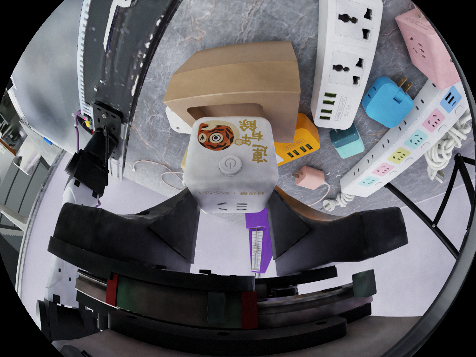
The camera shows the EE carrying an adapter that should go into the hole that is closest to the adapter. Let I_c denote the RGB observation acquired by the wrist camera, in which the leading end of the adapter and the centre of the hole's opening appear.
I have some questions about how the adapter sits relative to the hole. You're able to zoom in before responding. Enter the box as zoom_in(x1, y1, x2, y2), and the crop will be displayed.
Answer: zoom_in(160, 40, 340, 220)
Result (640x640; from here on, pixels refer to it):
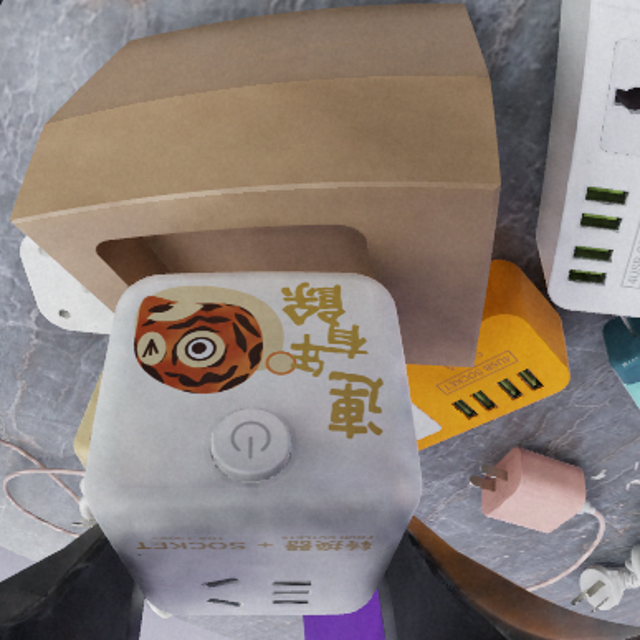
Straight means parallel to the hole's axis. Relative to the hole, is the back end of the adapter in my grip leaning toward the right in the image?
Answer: Yes
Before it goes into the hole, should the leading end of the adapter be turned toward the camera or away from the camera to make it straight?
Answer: toward
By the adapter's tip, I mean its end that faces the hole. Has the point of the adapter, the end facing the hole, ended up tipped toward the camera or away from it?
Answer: Away from it
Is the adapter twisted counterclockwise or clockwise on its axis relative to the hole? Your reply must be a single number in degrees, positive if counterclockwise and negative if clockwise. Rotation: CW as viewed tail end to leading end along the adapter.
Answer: -13
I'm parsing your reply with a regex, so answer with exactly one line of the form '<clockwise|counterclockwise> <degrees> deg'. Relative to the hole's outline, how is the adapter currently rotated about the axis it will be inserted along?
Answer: clockwise 13 deg
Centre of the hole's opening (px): (253, 297)
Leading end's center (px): (257, 350)
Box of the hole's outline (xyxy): [85, 223, 387, 347]
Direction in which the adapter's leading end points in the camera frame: [-0.01, -0.89, 0.45]
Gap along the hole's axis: 1.50 cm
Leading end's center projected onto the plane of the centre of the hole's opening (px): (265, 296)
